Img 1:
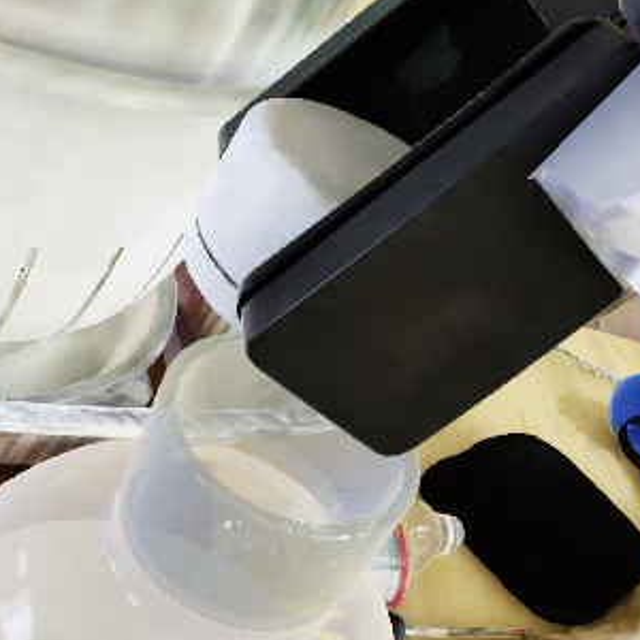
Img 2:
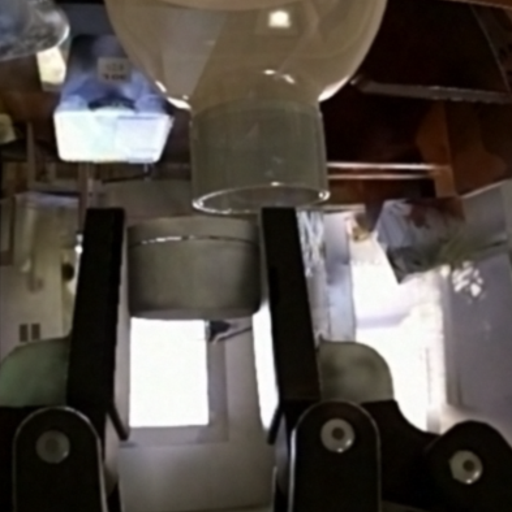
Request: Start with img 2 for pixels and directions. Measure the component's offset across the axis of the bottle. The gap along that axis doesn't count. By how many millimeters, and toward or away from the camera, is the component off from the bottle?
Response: 1.1 mm toward the camera.

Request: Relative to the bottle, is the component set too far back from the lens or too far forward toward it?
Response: Too far forward toward the lens, 1.1 mm.

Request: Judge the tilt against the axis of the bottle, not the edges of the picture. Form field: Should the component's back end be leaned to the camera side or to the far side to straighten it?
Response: The back end should be leaned 5° to the far side.

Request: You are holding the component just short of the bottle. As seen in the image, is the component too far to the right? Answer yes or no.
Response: No

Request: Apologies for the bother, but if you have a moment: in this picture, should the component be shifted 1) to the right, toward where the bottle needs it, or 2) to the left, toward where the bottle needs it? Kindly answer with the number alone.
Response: 1
